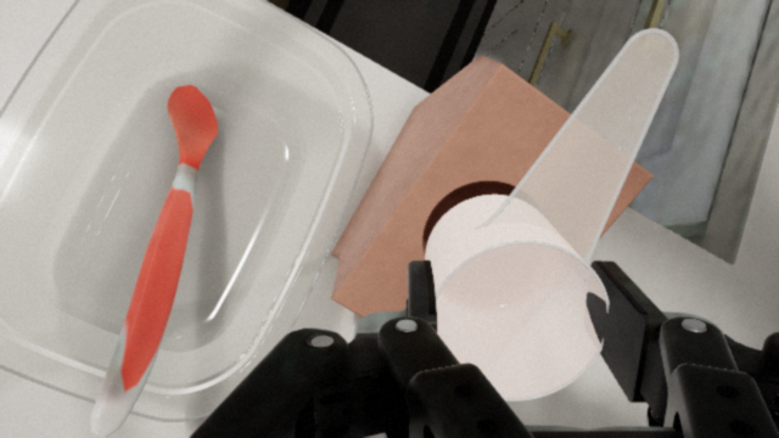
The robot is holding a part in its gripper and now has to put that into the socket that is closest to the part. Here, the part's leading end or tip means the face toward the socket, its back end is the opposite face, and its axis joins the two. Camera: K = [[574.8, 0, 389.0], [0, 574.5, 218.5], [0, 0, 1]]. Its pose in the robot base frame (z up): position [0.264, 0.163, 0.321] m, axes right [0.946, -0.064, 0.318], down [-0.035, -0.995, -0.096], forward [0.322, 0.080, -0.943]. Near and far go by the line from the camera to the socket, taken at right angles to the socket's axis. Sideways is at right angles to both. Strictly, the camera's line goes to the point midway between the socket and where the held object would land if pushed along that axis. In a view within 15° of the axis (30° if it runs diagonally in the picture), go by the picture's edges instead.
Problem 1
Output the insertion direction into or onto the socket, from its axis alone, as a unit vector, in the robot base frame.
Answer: [0.31, 0.41, -0.86]
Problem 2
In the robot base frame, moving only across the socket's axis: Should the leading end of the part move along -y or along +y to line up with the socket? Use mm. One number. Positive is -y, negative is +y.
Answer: 3.0
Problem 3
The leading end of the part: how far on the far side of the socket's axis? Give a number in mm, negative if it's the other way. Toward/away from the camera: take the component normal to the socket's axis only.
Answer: -3.6
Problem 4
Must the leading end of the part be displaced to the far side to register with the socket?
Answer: yes
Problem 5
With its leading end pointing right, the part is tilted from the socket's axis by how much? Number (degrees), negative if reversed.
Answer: 0
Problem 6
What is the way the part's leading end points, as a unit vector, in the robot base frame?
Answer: [0.32, 0.41, -0.85]
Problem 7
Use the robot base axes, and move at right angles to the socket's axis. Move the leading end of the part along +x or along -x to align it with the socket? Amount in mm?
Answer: 2.0 mm +x
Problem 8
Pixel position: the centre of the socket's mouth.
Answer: [484, 240]
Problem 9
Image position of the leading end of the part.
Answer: [489, 253]
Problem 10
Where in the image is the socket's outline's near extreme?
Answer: [461, 186]
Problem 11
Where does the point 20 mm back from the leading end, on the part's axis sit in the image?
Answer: [499, 279]
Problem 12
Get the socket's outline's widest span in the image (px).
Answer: 126
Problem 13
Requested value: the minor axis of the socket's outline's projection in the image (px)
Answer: 114
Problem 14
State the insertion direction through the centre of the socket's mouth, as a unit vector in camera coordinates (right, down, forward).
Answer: [0.00, -0.33, 0.94]
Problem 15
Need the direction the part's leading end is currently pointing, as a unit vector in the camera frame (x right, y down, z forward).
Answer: [0.00, -0.34, 0.94]
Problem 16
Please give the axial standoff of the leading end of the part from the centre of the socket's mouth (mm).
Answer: 19.5
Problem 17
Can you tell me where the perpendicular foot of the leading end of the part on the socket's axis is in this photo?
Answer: [493, 262]
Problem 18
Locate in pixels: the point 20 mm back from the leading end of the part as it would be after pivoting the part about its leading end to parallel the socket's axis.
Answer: [499, 278]
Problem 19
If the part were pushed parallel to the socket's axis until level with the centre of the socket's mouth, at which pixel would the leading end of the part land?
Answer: [480, 233]
